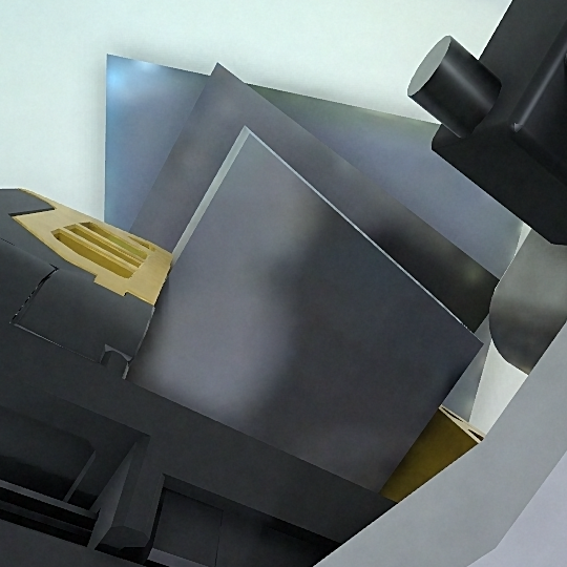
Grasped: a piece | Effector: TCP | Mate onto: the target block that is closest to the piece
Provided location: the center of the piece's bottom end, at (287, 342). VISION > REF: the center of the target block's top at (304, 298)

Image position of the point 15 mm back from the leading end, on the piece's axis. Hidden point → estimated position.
(294, 368)

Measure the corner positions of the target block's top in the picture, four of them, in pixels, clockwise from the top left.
(217, 61), (517, 282), (370, 475), (77, 315)

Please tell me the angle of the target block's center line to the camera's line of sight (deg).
13.9

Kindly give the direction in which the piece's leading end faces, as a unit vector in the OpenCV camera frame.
[-0.18, -0.44, 0.88]

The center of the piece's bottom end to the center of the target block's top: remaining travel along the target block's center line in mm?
Unclear from nearly end-on: roughly 0 to 10 mm. A look from the side would settle it.

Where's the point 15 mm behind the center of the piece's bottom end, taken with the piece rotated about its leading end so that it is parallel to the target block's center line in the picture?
(289, 362)

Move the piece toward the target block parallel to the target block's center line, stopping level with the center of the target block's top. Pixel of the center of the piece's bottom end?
(286, 333)

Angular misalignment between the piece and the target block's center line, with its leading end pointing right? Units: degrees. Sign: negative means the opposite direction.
-3.3

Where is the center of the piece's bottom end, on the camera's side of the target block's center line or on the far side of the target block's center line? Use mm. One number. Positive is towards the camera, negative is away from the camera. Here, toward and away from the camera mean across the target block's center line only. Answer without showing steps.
-8.7

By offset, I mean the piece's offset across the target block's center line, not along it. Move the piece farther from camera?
No

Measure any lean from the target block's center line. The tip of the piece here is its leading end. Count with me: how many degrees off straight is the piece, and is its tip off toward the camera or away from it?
5.7 degrees, toward the camera.

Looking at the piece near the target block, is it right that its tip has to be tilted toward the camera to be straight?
No

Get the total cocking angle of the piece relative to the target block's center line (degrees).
6.5
